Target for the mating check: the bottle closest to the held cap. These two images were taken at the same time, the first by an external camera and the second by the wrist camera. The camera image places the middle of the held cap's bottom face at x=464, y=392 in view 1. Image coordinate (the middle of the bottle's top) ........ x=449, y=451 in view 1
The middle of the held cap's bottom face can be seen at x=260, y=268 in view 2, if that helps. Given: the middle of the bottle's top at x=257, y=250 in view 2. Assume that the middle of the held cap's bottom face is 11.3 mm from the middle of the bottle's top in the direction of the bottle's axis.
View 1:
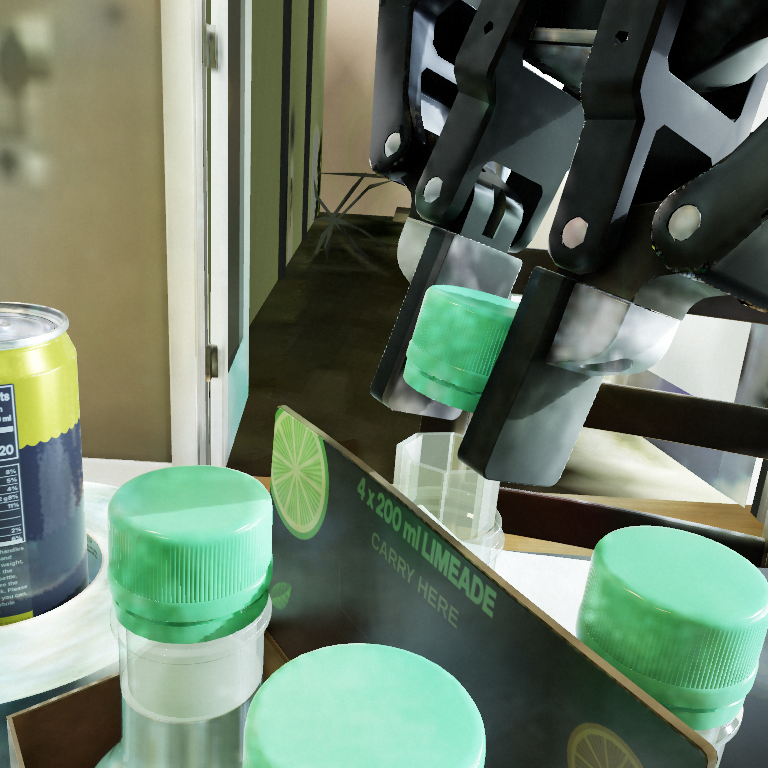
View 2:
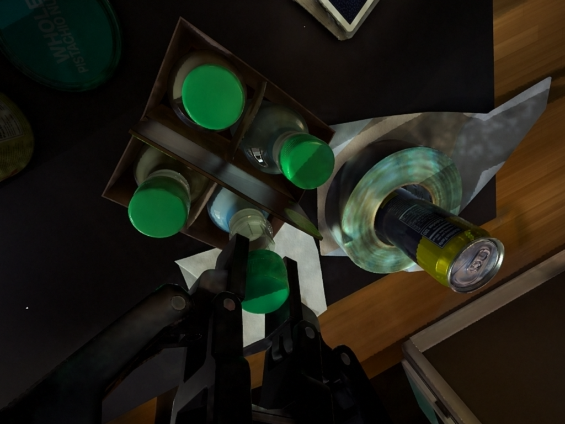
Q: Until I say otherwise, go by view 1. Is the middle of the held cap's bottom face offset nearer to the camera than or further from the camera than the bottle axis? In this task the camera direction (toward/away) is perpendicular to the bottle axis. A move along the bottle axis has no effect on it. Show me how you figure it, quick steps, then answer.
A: View 1: leading end at x=464, y=392, bottle at x=449, y=451
View 2: leading end at x=260, y=268, bottle at x=257, y=250
Let g be the gap along the axis, d the offset away from view 1's camera, and s the offset to the right in view 1
s ≈ 1.6 mm
In view 1 it looks 11.8 mm out along the axis: 0.92 g + 0.4 d = 11.8
In view 2 it looks 9.2 mm out along the axis: 0.54 g + 0.84 d = 9.2
Solving: g = 11.2 mm, d = 3.8 mm
Answer: Further
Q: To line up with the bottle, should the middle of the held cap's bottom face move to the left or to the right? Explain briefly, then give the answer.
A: Leading end at x=464, y=392, bottle at x=449, y=451
Gap along the axis ≈ 11.3 mm
Pushed straight on, it lands at x=458, y=445
Its miss has a component of 8.1 px to the right
Scale that way ≈ 5.06 px/mm
Offset = 8.1 / 5.06 = 1.6 mm
Answer: Left
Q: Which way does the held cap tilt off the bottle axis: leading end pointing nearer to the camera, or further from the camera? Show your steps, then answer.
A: If it were straight, the held cap would be seen about 71° from end-on
It's seen about 75° from end-on
Its rear end leans 75 - 71 = 4° further from the camera, so its leading end points nearer to the camera
Answer: Nearer
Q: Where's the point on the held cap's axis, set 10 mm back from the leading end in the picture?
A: x=479, y=344
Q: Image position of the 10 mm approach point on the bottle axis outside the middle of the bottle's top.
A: x=454, y=404
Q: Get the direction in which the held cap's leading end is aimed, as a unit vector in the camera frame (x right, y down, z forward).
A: [-0.26, 0.93, 0.27]
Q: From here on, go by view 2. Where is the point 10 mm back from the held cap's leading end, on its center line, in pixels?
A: x=261, y=282
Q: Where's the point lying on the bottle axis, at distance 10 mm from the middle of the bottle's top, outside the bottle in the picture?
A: x=260, y=260
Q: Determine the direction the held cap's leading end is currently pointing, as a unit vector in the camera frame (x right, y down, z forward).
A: [-0.11, -0.50, 0.86]
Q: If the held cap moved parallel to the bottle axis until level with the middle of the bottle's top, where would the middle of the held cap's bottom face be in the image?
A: x=256, y=256
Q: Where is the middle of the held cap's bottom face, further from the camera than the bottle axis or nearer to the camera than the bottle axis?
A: Further
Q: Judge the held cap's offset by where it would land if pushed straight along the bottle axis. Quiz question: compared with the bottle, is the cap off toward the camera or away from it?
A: Away from it
